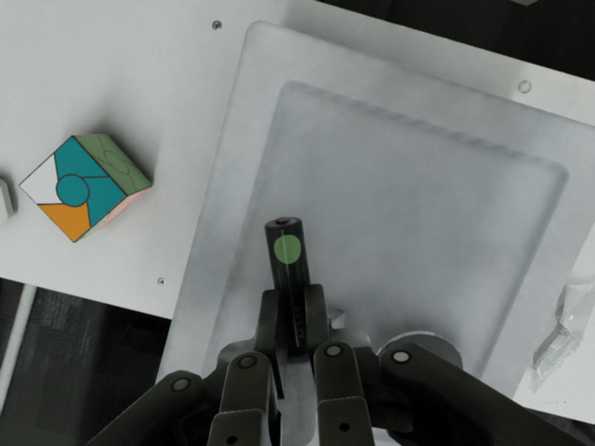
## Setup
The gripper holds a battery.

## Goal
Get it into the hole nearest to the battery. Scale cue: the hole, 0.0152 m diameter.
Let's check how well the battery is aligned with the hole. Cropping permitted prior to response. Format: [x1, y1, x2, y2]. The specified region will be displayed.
[200, 210, 370, 380]
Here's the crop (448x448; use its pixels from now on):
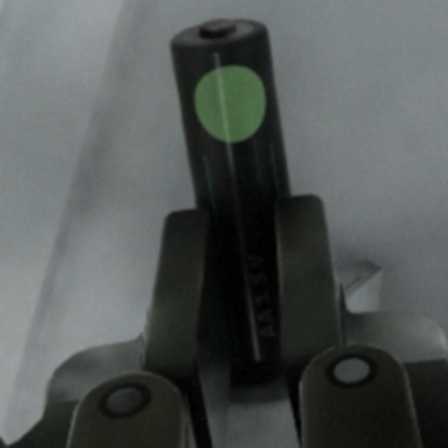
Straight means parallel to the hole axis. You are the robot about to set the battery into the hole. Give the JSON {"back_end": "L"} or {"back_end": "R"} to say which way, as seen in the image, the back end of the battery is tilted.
{"back_end": "L"}
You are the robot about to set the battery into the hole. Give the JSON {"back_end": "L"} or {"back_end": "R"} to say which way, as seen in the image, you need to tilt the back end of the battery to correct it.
{"back_end": "R"}
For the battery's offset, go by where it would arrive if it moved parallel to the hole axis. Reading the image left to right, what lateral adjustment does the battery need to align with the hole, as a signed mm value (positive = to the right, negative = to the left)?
-3.6 mm
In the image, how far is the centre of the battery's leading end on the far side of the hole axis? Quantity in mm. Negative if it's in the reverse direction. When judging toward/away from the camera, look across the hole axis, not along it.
+0.4
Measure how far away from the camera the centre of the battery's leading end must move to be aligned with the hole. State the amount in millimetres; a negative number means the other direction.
-0.4
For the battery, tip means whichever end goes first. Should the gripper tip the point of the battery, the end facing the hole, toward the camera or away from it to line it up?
Toward the camera
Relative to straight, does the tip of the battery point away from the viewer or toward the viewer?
away
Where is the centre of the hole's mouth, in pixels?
[240, 359]
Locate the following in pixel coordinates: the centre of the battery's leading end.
[265, 340]
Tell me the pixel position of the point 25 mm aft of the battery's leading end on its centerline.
[242, 190]
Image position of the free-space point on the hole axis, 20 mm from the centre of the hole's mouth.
[251, 237]
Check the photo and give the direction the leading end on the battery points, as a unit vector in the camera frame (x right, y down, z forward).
[0.14, 0.95, 0.27]
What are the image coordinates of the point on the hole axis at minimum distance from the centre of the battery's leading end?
[242, 339]
